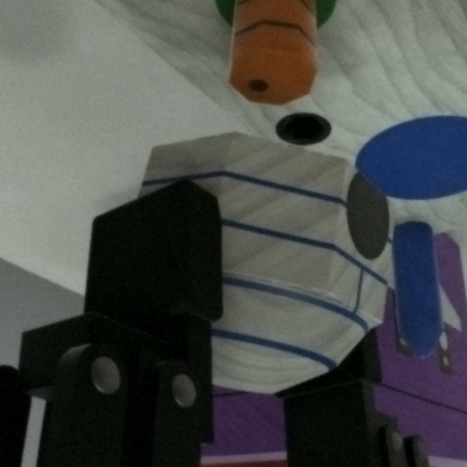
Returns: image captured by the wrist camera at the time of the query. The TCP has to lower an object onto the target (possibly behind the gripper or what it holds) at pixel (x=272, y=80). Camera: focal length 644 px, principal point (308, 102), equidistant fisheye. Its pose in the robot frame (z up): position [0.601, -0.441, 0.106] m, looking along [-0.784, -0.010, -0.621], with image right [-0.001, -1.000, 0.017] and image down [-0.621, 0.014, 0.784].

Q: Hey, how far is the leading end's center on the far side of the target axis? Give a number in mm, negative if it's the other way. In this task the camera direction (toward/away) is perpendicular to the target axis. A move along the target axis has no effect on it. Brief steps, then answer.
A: Leading end at (267, 194), target at (272, 80)
Gap along the axis ≈ 21.1 mm
Pushed straight on, it lands at (270, 92)
Its miss has a component of 12.6 px away from the camera
Scale that way ≈ 3.6 px/mm
Offset = 12.6 / 3.6 = 3.5 mm
So: 3.5
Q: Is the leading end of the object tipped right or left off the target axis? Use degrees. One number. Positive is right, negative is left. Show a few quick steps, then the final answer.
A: Leading end at (267, 194)
30 mm back along its center line: (231, 379)
If it were straight, that would be at (265, 378)
The difference has a component of 34.6 px left
At about 7.04 px/mm, that's 34.6 / 7.04 = 4.9 mm
Its rear end leans asin(4.9 / 30) = 9° that way, so its leading end points right
So: 9
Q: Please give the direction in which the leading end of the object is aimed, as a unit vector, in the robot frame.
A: [0.11, -0.17, -0.98]
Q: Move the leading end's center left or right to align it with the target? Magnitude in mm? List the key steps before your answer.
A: Leading end at (267, 194), target at (272, 80)
Gap along the axis ≈ 21.1 mm
Pushed straight on, it lands at (270, 92)
Its miss has a component of 1.9 px left
Scale that way ≈ 5.63 px/mm
Offset = 1.9 / 5.63 = 0.3 mm
So: 0.3 mm right
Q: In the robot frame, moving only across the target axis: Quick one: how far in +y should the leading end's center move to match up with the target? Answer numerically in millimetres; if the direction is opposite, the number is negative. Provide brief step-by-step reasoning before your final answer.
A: Move right ≈ 0.3 mm, along [-0.06, -1.00, 0.00]
Move away from the camera ≈ -3.5 mm, along [-1.00, 0.06, 0.00]
y: 0.3 × -1.0 + -3.5 × 0.06 = -0.5 mm
So: -0.5
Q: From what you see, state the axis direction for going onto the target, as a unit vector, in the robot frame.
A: [0.00, 0.00, -1.00]
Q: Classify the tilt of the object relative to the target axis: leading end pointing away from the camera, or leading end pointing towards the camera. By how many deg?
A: 7° towards
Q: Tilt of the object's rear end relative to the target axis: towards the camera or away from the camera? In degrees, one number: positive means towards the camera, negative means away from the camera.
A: -7
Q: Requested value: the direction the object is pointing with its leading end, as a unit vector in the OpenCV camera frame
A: [0.15, -0.84, 0.52]
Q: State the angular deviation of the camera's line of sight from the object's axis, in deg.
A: 68
